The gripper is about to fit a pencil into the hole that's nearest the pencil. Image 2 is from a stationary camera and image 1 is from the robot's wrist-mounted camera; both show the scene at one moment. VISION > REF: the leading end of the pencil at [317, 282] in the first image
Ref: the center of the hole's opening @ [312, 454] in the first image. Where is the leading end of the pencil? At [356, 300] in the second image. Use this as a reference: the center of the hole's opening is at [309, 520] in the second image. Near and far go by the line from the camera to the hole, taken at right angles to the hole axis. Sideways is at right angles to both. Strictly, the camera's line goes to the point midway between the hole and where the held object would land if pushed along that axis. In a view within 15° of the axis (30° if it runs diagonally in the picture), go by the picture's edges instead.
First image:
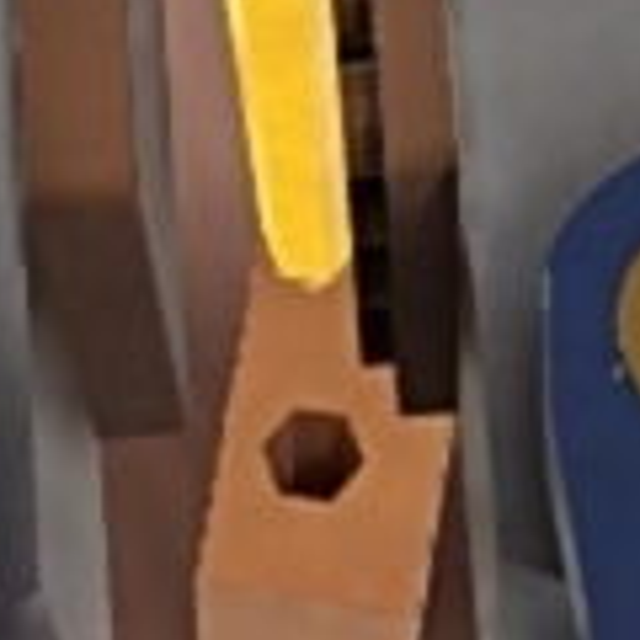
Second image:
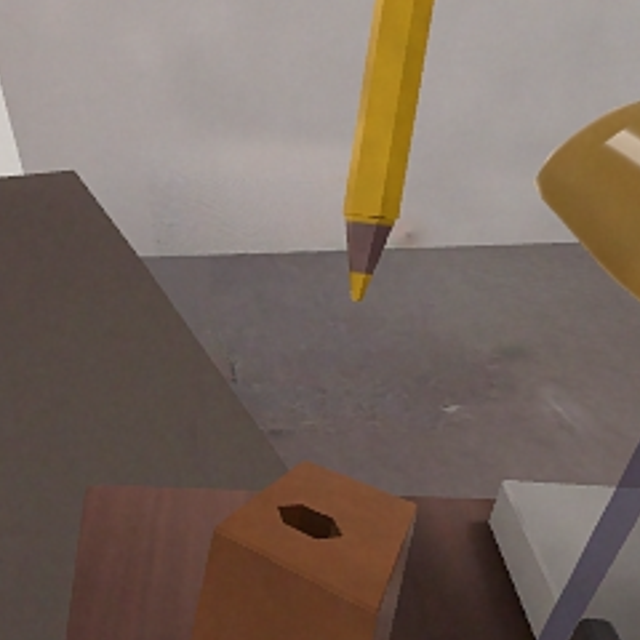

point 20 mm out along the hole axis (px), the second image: [339, 379]
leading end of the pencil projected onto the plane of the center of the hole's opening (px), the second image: [310, 511]
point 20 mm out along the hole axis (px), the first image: [316, 371]
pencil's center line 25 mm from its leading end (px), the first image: [305, 184]

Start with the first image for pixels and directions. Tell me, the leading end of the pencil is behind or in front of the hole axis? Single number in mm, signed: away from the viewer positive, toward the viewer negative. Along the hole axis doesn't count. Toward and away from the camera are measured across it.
3

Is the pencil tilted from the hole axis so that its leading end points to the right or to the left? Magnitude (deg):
2.5° right
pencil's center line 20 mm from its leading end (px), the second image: [378, 159]
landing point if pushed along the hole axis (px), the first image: [311, 419]
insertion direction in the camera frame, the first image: [0.07, 0.33, 0.94]

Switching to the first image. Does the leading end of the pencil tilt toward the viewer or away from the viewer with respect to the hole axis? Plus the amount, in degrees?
6.3° away

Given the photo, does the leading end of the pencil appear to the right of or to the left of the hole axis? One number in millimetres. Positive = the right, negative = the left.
0

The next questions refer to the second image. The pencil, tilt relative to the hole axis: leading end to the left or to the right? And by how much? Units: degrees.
3.0° right

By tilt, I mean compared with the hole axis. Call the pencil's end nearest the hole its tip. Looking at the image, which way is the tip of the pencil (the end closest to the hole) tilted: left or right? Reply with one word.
right
